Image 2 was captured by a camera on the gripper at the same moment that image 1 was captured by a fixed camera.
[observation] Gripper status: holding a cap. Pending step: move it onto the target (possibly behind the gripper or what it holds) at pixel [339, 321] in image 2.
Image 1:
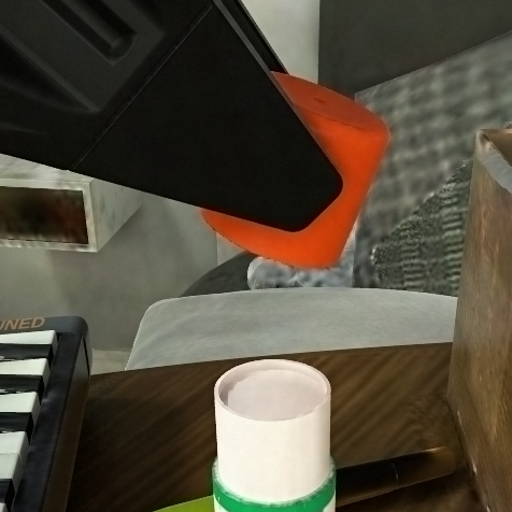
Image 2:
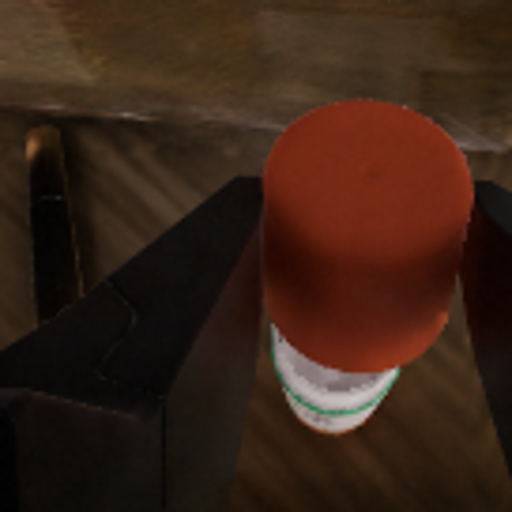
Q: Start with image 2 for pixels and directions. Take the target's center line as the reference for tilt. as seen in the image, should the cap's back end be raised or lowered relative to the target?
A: it should be lowered.

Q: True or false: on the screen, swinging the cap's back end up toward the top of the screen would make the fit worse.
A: True

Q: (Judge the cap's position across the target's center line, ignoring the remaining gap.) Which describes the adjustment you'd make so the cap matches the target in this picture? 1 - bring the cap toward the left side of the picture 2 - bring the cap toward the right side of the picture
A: 1

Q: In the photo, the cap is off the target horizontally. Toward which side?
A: The right side

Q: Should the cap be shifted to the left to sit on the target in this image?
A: Yes

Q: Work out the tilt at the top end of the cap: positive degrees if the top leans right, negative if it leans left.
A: +2°
